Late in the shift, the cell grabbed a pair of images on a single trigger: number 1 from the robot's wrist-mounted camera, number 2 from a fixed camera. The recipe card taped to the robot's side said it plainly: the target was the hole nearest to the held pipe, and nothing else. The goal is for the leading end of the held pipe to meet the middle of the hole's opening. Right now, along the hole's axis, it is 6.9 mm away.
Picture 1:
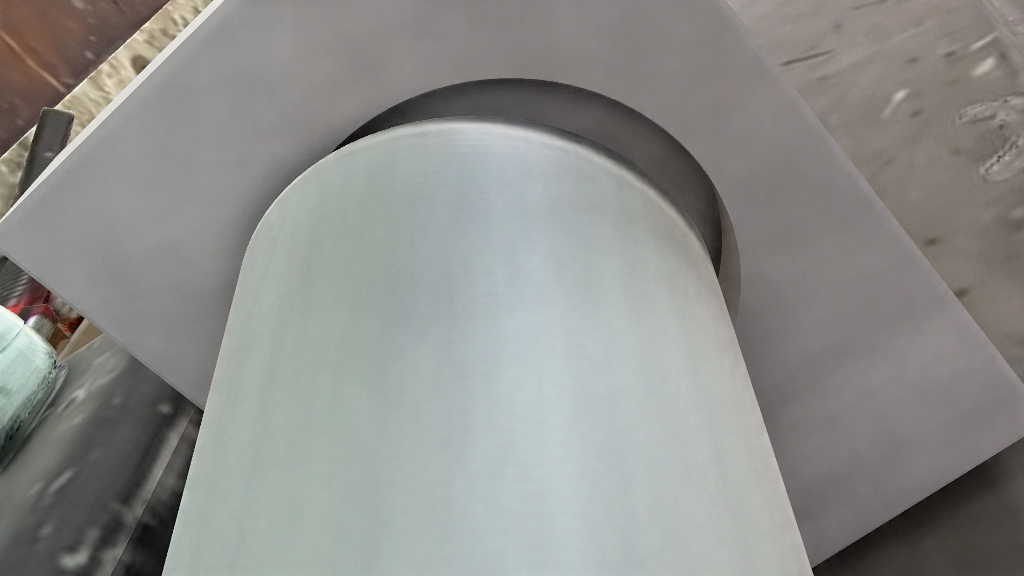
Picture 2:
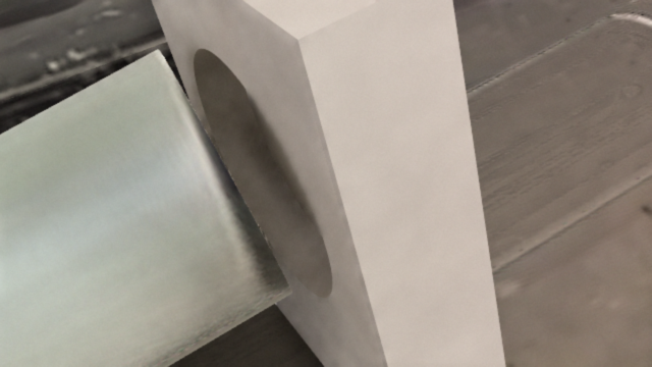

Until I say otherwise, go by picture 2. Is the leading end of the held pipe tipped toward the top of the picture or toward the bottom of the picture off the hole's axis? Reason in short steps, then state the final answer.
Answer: Leading end at [228, 171]
50 mm back along its center line: [62, 264]
If it were straight, that would be at [55, 259]
The difference has a component of 6.9 px toward the bottom of the picture
At about 3.86 px/mm, that's 6.9 / 3.86 = 1.8 mm
Its rear end leans asin(1.8 / 50) = 2° that way, so its leading end points toward the top of the picture
Final answer: up
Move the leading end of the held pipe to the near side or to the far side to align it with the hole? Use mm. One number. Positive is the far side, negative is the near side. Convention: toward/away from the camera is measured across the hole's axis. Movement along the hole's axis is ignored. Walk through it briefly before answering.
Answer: Picture 2: leading end at [228, 171], hole at [259, 176]
Picture 1: leading end at [479, 323], hole at [511, 302]
Let g be the gap along the axis, d the offset away from picture 2's camera, and s the offset downward in picture 2
s ≈ -5.1 mm
In picture 2 it looks 6.9 mm out along the axis: 0.98 g + 0.21 d = 6.9
In picture 1 it looks 2.9 mm out along the axis: 0.49 g + 0.83 d + 0.26 s = 2.9
Solving: g = 6.8 mm, d = 1.1 mm
Final answer: -1.1
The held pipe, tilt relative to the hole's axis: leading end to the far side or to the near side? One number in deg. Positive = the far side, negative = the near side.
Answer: -9
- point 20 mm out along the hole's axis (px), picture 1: [516, 370]
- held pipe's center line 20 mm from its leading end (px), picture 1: [482, 413]
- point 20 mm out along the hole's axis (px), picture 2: [194, 210]
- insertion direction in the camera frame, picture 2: [0.85, -0.46, 0.27]
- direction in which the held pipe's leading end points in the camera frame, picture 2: [0.86, -0.49, 0.12]
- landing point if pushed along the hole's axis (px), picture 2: [250, 159]
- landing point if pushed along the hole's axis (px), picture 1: [478, 302]
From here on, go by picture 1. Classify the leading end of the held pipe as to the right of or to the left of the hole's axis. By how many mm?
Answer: left, 5.2 mm
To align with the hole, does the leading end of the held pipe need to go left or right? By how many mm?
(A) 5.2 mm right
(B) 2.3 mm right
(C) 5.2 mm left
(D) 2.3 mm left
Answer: A
